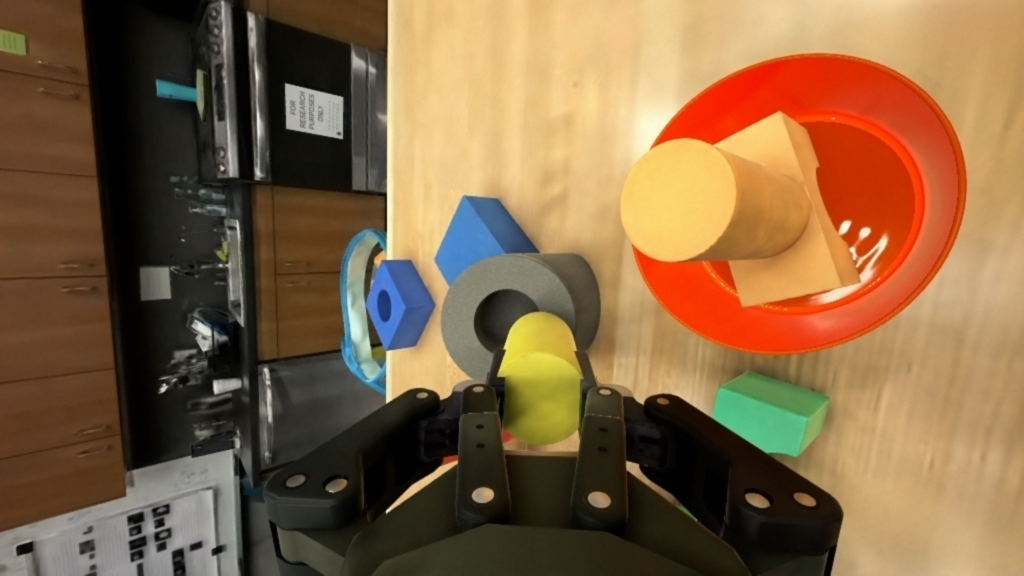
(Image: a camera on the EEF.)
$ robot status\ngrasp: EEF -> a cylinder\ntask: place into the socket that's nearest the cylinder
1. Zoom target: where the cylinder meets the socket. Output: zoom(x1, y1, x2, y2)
zoom(450, 240, 650, 440)
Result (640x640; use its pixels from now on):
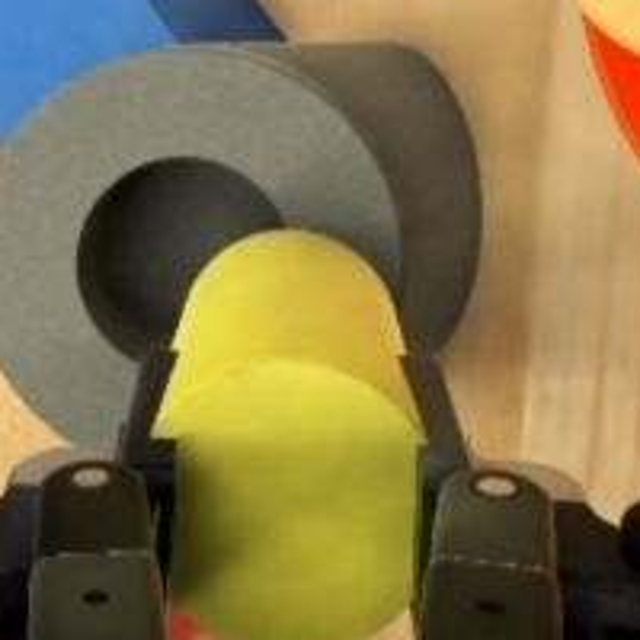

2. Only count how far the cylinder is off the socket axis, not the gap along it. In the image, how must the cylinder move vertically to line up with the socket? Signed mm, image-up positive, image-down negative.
+11 mm

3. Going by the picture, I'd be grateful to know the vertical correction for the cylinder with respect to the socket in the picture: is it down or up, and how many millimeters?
Up, 11 mm

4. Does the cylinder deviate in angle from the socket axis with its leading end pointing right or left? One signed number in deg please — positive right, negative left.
-0.1

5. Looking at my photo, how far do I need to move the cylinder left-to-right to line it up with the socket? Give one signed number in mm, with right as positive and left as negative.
-19 mm

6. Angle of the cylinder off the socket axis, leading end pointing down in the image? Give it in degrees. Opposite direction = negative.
-2.9

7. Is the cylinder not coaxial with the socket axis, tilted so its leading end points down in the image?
No
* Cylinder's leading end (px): (289, 336)
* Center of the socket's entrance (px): (184, 266)
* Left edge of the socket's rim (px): (75, 265)
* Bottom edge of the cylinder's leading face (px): (288, 440)
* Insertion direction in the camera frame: [0.07, -0.10, 0.99]
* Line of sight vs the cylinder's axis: 16.2°
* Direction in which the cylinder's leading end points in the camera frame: [0.07, -0.15, 0.99]

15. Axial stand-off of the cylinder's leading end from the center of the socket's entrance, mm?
Hard to tell when looking along the axis: roughly 0 to 25 mm. A side view would settle it.
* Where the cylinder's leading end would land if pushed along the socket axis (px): (289, 328)
